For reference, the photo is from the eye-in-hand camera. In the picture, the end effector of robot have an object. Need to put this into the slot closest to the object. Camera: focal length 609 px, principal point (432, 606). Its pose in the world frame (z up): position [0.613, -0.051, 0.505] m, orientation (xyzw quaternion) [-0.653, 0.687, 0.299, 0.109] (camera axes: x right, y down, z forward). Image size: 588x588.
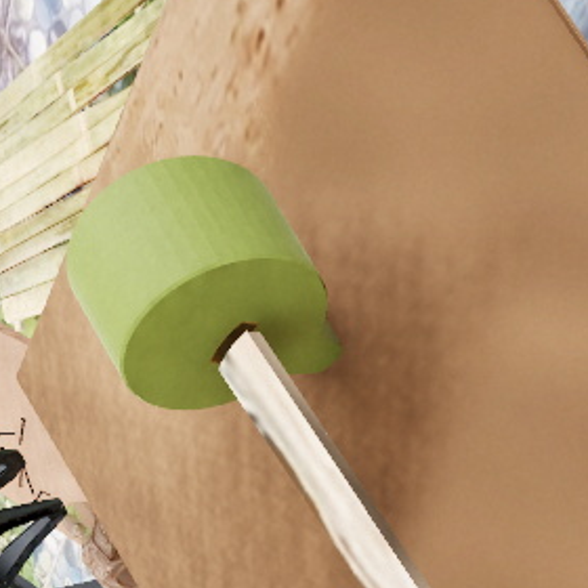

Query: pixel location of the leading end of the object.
(236, 351)
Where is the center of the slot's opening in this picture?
(232, 343)
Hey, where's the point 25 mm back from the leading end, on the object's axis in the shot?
(295, 439)
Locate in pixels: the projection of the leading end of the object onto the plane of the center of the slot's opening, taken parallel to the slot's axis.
(232, 343)
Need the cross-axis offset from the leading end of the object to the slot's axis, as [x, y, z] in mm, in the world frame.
[0.0, 0.0, 0.0]
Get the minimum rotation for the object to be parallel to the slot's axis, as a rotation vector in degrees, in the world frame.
[-1, 2, -2]
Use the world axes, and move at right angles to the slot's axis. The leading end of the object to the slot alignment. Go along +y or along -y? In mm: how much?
0.0 mm
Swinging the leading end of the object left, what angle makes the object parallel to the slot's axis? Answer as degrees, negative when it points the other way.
-3
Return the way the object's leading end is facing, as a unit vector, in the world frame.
[0.86, 0.51, 0.04]
